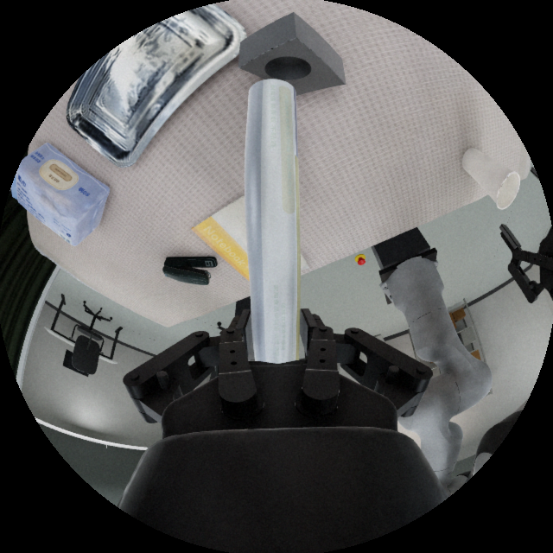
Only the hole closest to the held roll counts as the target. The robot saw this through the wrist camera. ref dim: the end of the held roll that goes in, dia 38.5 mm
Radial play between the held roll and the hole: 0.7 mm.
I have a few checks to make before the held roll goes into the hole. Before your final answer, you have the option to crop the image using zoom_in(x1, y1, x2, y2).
zoom_in(130, 20, 390, 280)
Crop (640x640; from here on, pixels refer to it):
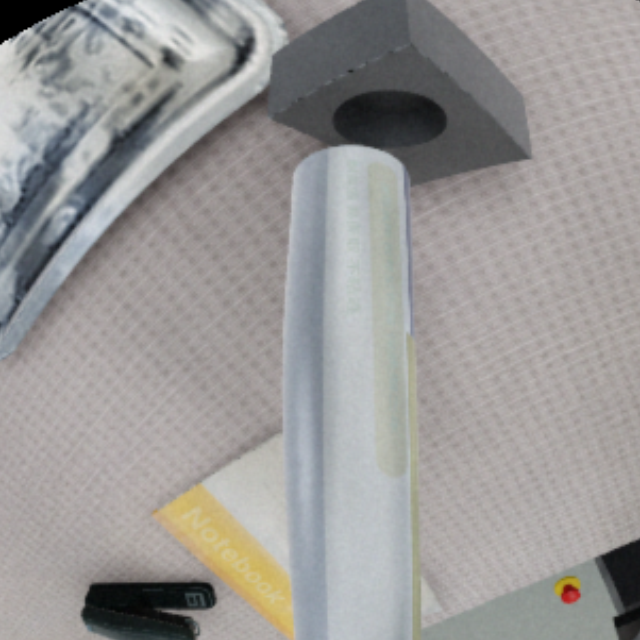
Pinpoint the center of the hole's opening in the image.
(390, 121)
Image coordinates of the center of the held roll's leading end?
(350, 178)
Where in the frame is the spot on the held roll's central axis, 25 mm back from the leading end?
(351, 229)
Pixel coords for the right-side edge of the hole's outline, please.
(447, 124)
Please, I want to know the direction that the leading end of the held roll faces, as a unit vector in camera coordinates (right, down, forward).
[-0.02, -0.98, -0.19]
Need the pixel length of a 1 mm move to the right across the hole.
2.9
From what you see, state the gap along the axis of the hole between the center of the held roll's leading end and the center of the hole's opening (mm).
28.0
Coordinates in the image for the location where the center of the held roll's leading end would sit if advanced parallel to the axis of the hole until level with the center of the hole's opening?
(349, 121)
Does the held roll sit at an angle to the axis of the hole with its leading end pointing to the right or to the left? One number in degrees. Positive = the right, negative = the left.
-1
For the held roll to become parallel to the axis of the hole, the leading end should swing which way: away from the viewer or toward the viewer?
Toward
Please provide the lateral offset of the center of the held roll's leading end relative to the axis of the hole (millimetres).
14.0
